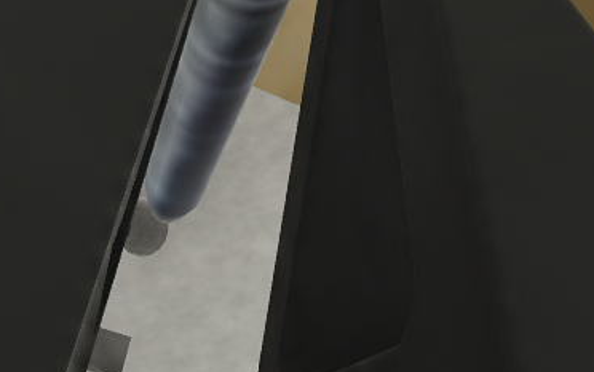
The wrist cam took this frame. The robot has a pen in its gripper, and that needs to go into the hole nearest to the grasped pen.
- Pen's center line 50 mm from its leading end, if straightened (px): (280,217)
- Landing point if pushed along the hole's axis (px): (150,209)
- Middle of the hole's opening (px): (142,226)
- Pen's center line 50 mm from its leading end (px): (194,128)
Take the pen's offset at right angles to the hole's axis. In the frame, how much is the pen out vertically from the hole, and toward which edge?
4 mm, toward the top edge
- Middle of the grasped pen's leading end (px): (165,210)
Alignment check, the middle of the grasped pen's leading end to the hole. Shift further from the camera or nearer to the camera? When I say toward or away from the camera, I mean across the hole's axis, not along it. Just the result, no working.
Nearer
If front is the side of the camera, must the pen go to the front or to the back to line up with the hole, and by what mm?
To the front, 2 mm.
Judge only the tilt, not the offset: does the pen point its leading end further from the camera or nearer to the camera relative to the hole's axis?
Further
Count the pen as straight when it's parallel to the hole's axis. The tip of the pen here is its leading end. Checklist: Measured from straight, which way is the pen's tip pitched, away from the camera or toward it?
The tip is pitched 19.9° away from the camera.
